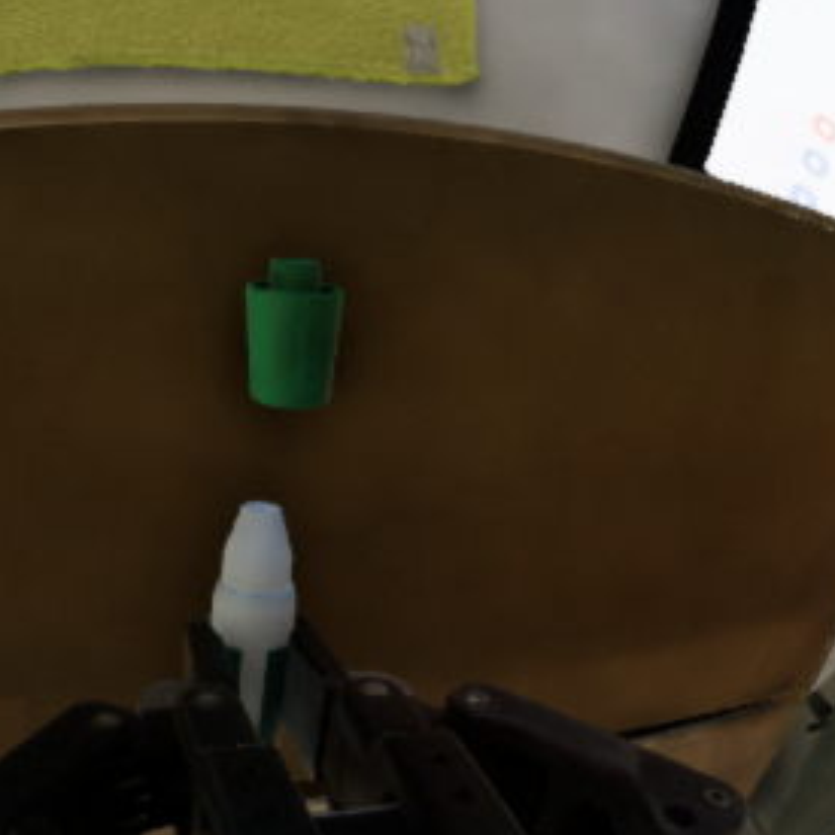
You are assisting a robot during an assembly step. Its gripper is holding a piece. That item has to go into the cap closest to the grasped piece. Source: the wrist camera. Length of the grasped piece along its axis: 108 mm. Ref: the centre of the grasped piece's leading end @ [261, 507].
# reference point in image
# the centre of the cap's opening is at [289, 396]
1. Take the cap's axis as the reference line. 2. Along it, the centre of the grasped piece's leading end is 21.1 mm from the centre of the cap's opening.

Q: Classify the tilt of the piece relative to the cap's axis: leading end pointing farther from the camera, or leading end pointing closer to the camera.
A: farther

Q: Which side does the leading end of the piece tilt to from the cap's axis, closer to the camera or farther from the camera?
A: farther

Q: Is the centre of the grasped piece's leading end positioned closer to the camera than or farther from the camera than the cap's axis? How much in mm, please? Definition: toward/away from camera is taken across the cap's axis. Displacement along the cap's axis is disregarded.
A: Hard to tell from this view: probably between 13.0 mm closer and 3.0 mm closer. I'd look again from closer, or from another side.
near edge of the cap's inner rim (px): [289, 407]
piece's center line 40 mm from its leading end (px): [246, 679]
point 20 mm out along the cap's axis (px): [283, 486]
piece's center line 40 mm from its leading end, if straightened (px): [247, 664]
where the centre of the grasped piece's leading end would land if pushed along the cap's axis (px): [267, 408]
